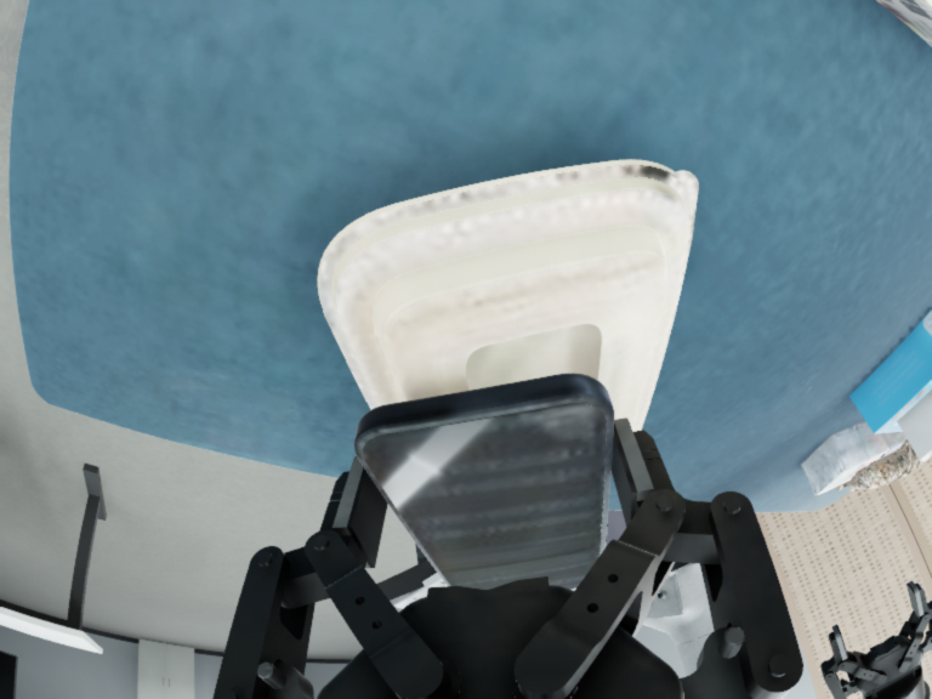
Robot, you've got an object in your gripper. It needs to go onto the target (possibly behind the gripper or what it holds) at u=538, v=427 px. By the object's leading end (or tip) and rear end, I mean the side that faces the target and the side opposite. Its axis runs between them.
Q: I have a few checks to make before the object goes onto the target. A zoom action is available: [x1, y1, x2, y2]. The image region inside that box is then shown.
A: [200, 159, 740, 699]
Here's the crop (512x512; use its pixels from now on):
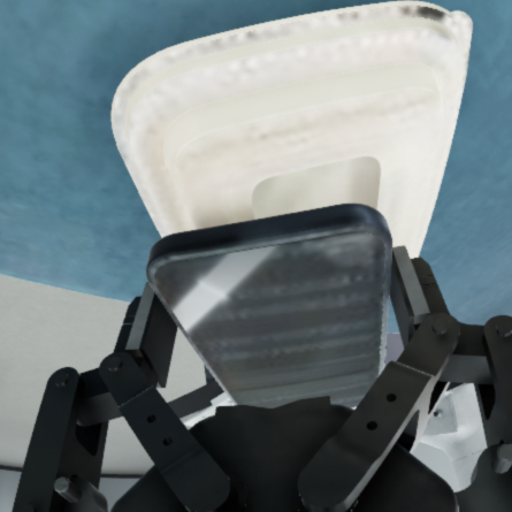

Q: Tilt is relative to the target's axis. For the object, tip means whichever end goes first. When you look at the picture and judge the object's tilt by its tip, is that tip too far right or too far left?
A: The tip is too far right.

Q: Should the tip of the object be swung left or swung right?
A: It should be swung left.

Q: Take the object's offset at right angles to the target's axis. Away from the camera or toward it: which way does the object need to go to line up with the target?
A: toward

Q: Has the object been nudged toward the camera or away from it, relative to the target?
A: Away from it

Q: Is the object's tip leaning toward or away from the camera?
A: It's leaning away from the camera.

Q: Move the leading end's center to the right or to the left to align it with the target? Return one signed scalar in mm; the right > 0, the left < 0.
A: +21.3

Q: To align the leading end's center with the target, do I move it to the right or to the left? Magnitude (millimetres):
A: 21.3 mm right

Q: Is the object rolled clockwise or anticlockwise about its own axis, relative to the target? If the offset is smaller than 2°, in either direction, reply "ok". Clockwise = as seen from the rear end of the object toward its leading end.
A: Anticlockwise

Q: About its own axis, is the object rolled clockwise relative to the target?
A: No

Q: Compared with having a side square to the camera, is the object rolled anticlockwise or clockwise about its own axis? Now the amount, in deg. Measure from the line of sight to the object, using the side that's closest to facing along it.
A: 5° anticlockwise

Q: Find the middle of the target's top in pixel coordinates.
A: (320, 254)

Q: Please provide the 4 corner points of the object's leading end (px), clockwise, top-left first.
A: (135, 233), (387, 193), (377, 389), (245, 406)

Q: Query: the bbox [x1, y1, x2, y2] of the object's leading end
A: [135, 193, 387, 406]

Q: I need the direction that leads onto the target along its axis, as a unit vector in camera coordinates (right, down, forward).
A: [-0.16, -0.73, 0.66]

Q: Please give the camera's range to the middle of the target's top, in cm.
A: 19.5 cm

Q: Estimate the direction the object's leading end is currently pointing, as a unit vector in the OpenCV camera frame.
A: [-0.02, -0.66, 0.75]

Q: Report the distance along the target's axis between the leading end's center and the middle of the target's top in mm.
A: 23.9 mm

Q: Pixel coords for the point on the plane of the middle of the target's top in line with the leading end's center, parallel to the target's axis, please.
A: (283, 295)
